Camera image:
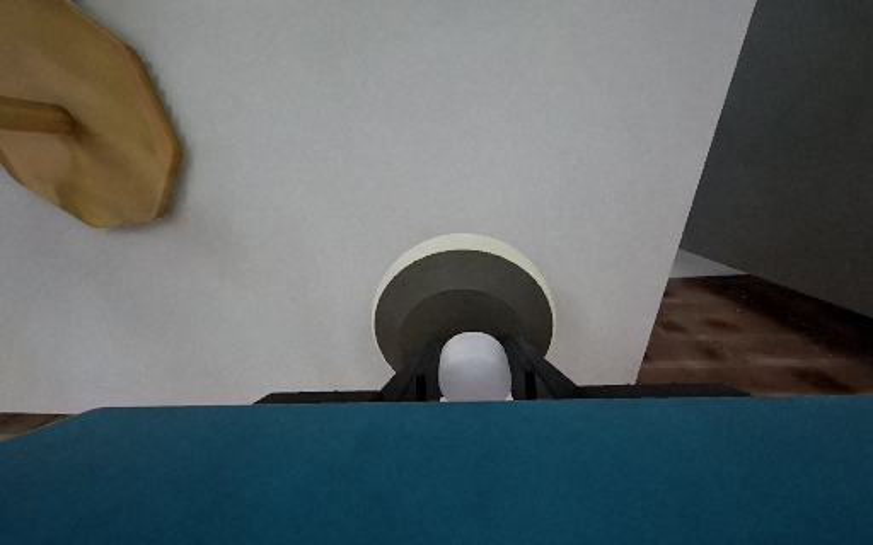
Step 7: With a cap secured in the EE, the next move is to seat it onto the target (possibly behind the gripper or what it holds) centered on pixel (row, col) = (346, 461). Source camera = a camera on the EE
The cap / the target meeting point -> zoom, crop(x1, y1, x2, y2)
crop(310, 190, 570, 450)
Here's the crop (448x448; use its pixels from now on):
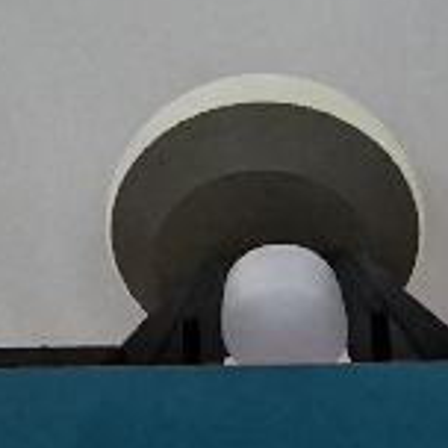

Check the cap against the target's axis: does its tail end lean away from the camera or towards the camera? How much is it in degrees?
towards, 5°

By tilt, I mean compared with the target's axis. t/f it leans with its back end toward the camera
true

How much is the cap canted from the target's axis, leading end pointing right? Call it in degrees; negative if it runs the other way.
0

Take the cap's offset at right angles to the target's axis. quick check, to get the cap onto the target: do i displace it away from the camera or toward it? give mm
away from the camera, 5 mm

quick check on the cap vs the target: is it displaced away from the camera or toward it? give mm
toward the camera, 5 mm
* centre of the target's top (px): [261, 269]
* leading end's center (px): [281, 292]
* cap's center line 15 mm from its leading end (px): [284, 331]
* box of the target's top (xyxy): [150, 167, 377, 352]
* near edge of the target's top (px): [254, 167]
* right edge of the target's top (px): [377, 265]
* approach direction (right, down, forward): [0.07, -0.38, 0.92]
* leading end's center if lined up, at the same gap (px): [262, 307]
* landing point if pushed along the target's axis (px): [277, 255]
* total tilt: 5°
